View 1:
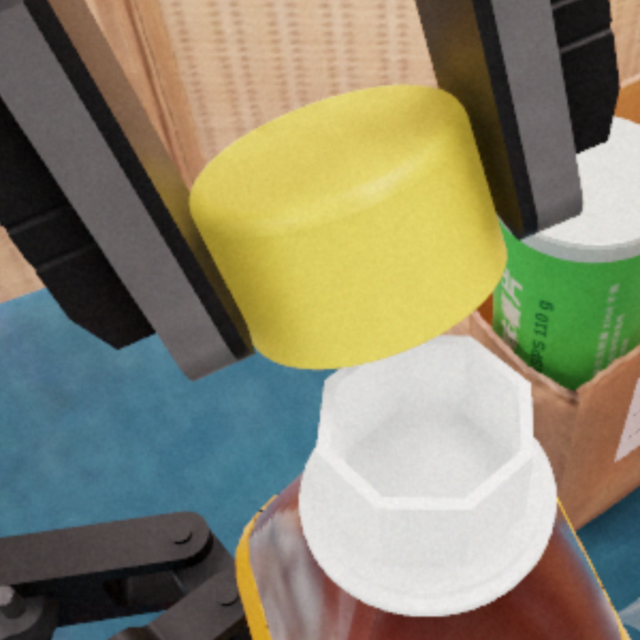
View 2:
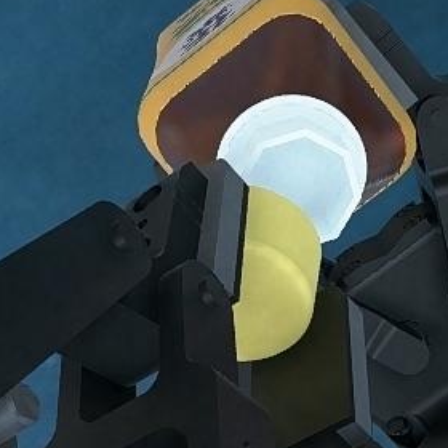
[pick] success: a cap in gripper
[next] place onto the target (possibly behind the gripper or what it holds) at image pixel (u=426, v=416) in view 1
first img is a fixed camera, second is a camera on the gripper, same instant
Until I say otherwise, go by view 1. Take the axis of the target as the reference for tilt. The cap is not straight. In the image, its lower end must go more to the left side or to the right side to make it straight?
left
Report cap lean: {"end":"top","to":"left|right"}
{"end":"top","to":"left"}
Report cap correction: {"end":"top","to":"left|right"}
{"end":"top","to":"right"}
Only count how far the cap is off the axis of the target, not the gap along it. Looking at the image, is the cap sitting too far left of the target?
Yes
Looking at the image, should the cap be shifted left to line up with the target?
No
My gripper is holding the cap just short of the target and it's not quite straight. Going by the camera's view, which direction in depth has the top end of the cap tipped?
Away from the camera
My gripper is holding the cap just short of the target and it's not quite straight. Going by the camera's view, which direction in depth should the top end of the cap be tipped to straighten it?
Toward the camera
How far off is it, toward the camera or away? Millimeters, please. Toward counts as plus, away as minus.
-14 mm
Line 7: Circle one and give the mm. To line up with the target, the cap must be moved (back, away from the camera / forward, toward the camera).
Forward, toward the camera, 14 mm
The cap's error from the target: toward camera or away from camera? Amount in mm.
Away from camera, 14 mm.
